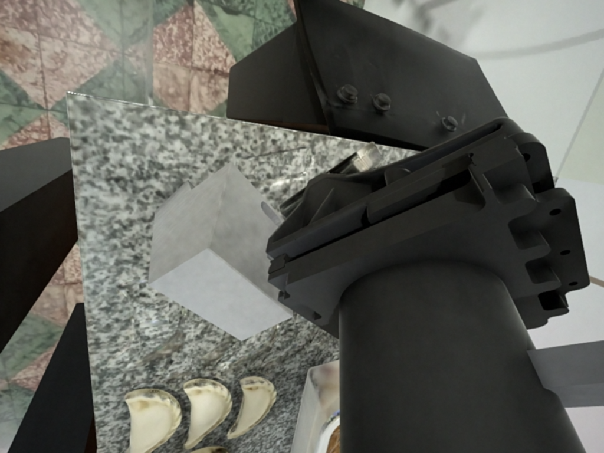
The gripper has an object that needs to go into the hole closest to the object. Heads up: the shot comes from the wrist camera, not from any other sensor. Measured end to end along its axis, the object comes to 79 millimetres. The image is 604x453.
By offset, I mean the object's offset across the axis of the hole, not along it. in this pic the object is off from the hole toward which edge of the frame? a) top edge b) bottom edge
b

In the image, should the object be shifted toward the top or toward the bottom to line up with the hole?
Toward the top

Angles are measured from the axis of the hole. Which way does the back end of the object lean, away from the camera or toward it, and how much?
Toward the camera, 6 degrees.

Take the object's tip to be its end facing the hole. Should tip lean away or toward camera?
toward

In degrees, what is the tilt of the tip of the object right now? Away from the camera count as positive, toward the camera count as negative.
+6°

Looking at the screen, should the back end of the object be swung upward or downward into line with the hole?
downward
